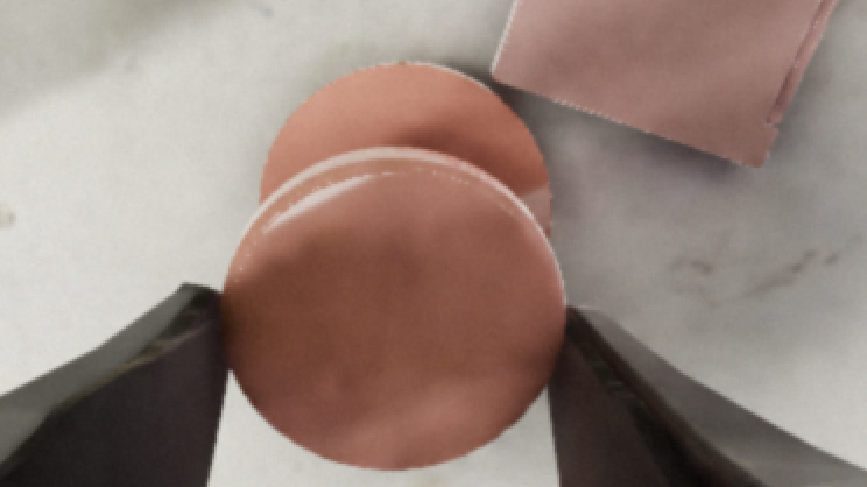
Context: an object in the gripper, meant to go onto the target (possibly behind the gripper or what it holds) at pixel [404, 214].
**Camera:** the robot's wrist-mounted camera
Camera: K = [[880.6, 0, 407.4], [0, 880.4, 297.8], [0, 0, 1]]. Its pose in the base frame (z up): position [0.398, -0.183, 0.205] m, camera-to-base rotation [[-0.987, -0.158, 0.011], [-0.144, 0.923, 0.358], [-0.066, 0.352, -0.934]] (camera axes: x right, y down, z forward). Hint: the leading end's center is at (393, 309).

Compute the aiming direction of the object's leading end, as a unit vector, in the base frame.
[0.11, -0.05, -0.99]
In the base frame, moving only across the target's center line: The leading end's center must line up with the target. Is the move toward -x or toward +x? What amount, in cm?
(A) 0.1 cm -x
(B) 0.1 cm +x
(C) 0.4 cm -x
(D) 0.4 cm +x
B
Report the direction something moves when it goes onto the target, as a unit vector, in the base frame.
[0.00, 0.00, -1.00]
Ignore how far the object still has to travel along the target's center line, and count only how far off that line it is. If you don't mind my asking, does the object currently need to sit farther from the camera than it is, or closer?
closer
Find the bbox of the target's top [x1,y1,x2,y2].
[257, 62, 551, 349]
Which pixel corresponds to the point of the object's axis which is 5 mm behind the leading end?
(394, 321)
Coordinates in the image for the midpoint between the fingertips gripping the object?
(394, 287)
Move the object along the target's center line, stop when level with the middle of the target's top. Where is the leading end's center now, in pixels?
(403, 264)
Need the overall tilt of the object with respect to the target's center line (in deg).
7
